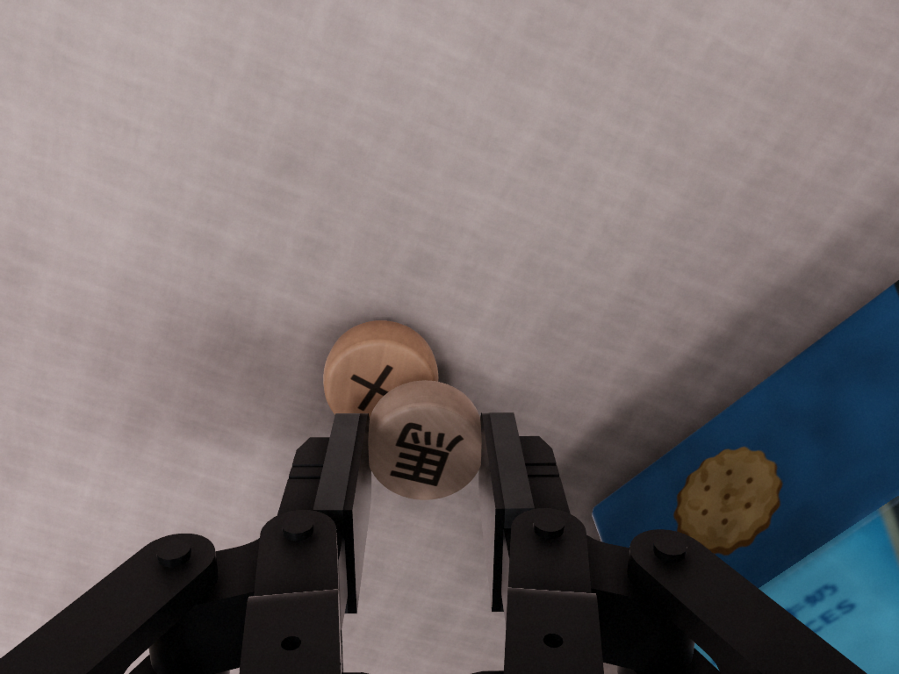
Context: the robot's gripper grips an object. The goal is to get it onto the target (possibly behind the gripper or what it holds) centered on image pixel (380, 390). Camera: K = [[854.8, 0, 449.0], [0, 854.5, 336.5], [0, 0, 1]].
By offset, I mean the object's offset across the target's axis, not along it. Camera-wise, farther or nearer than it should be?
Farther

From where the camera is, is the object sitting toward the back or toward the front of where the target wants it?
back

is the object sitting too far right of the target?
yes

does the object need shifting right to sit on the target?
no

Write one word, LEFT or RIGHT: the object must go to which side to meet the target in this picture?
LEFT
